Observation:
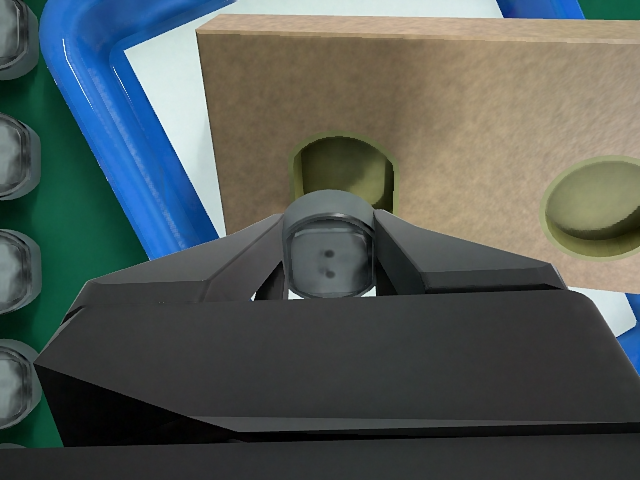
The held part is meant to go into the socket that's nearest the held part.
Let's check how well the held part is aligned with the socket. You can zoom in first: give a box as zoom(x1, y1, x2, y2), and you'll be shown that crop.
zoom(220, 50, 480, 310)
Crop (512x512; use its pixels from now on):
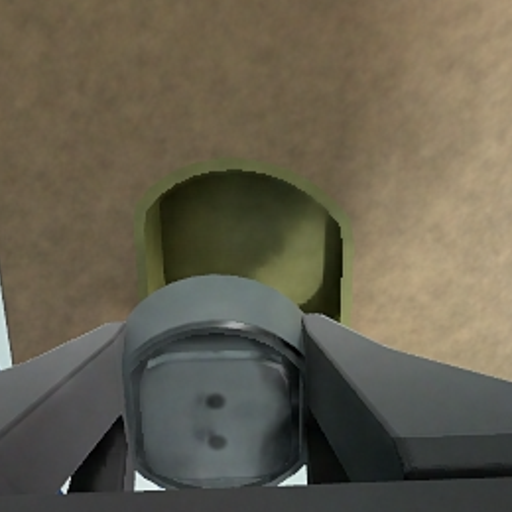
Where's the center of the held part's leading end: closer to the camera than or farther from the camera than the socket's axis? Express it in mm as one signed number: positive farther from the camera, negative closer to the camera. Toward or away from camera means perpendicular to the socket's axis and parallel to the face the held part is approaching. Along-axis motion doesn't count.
4.8
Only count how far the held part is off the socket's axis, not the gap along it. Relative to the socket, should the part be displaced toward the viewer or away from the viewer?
Toward the viewer
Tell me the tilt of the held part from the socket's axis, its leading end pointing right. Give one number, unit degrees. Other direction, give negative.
-12
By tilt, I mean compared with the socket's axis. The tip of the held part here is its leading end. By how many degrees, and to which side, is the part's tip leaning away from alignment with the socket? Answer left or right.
12 degrees, left
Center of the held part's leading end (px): (216, 361)
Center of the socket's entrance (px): (242, 274)
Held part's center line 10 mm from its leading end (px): (216, 404)
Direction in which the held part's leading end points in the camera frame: [0.02, -0.56, 0.83]
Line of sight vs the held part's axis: 34°
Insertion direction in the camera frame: [0.24, -0.54, 0.81]
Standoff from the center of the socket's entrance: 15.3 mm
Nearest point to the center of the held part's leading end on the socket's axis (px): (217, 329)
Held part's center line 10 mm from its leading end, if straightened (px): (199, 402)
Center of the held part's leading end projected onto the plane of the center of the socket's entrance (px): (240, 305)
